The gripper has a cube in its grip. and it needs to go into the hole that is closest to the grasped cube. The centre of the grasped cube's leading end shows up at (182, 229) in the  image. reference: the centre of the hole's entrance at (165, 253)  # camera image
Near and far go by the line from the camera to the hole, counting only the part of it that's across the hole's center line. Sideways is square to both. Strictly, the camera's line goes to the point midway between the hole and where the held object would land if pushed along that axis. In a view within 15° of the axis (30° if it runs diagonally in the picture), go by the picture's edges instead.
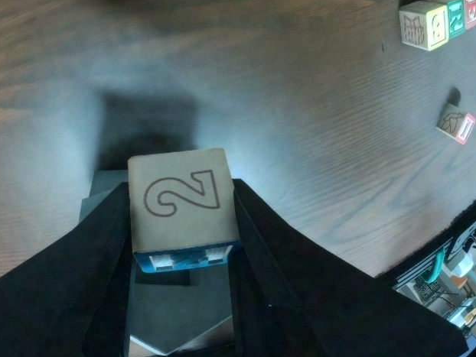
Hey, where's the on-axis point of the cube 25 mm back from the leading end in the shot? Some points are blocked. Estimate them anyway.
(183, 202)

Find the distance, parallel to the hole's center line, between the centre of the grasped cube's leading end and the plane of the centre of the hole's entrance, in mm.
36.4 mm

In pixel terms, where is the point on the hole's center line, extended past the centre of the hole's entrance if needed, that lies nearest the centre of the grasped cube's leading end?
(184, 223)

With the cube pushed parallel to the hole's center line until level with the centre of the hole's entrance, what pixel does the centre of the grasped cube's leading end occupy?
(164, 258)

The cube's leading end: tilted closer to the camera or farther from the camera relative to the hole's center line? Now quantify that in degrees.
Farther, 10°

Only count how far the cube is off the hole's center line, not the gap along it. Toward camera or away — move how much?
2.5 mm away from the camera.

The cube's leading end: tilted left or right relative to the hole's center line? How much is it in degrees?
Right, 9°

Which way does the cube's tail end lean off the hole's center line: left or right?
Left

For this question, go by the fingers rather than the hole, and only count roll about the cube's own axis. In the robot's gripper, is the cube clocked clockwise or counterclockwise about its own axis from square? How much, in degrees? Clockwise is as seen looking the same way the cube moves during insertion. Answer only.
Counterclockwise, 6°

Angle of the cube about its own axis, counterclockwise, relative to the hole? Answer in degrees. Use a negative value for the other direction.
6

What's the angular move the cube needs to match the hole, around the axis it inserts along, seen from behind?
6 degrees clockwise
